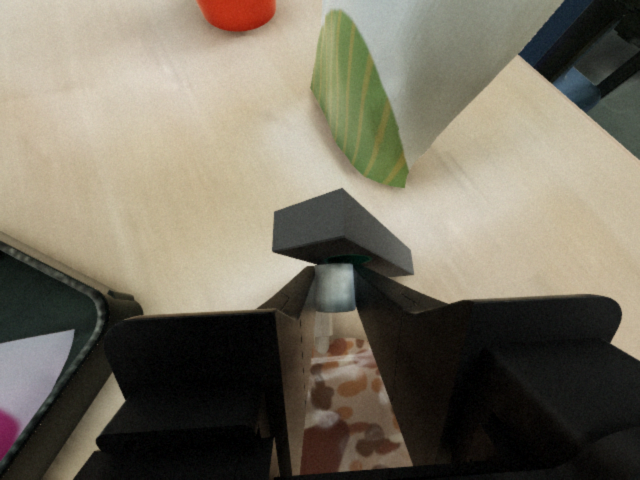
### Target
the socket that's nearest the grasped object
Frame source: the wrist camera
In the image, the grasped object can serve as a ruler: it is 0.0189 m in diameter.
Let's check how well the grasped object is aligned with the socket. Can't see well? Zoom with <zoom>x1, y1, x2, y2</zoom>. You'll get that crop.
<zoom>260, 210, 400, 350</zoom>
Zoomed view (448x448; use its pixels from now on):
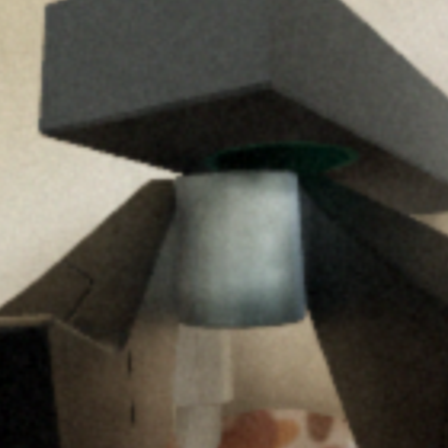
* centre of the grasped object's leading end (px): [234, 175]
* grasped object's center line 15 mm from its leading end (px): [239, 276]
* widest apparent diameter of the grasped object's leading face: 124 px
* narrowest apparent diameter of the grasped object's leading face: 12 px
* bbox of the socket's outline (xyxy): [212, 144, 349, 174]
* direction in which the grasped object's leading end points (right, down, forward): [-0.03, -0.98, 0.21]
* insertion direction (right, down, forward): [-0.01, -0.95, 0.31]
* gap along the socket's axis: 1 mm
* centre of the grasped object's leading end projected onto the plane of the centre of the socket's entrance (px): [234, 167]
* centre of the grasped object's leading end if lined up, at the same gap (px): [280, 168]

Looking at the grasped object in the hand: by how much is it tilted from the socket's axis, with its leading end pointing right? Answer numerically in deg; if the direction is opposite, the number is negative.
-1

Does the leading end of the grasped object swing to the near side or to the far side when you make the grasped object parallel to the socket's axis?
far side

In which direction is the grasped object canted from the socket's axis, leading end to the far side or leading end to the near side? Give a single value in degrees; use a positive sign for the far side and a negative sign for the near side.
-6

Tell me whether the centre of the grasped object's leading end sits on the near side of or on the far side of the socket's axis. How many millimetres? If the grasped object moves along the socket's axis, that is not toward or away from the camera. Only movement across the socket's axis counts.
far side, 4 mm

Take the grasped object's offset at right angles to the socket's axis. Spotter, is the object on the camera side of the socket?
No
